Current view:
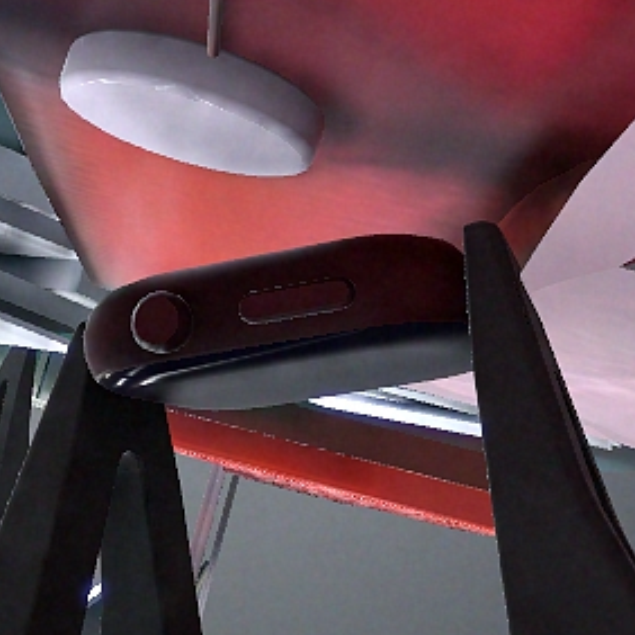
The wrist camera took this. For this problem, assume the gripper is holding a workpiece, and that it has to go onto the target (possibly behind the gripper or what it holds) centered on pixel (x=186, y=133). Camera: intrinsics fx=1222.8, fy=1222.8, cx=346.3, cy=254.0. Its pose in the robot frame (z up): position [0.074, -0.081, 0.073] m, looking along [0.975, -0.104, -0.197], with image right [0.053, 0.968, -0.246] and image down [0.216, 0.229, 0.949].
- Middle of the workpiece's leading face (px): (301, 280)
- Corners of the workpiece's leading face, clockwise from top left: (70, 282), (435, 213), (495, 278), (203, 329)
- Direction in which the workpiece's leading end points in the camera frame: [-0.12, -0.97, 0.23]
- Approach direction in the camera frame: [0.25, -0.95, 0.20]
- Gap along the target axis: 12 mm
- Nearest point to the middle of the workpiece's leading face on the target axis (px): (156, 235)
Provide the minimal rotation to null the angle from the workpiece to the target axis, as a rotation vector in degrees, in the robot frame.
[21, 1, 0]
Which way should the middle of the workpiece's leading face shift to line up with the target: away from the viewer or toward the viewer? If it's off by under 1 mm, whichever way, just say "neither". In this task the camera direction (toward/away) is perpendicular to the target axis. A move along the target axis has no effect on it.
Toward
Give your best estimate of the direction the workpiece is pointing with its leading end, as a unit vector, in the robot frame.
[0.01, -0.36, -0.93]
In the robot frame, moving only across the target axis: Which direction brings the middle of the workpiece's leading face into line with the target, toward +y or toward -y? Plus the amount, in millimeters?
-y, 16 mm
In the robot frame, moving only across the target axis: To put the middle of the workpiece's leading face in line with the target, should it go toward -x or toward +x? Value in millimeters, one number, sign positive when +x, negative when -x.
-6
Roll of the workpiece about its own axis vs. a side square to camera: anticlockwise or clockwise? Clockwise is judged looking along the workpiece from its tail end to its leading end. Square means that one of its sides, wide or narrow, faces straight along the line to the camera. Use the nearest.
Anticlockwise
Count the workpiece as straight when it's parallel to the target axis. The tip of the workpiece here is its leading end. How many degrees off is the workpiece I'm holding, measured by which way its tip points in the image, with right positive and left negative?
-21°
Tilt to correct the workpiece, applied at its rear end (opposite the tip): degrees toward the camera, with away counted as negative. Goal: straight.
-5°
